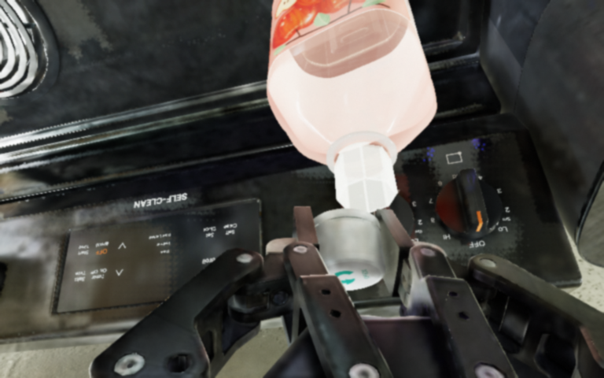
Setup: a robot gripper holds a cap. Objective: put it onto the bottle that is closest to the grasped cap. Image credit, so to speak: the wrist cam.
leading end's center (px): [343, 227]
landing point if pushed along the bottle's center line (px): [342, 210]
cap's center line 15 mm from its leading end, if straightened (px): [346, 258]
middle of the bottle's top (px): [366, 196]
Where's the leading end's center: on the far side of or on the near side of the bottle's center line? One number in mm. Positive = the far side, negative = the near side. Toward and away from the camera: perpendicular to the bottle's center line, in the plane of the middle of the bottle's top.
8.8
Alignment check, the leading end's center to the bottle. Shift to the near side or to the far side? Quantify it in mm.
8.8 mm to the near side
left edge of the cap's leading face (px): [308, 231]
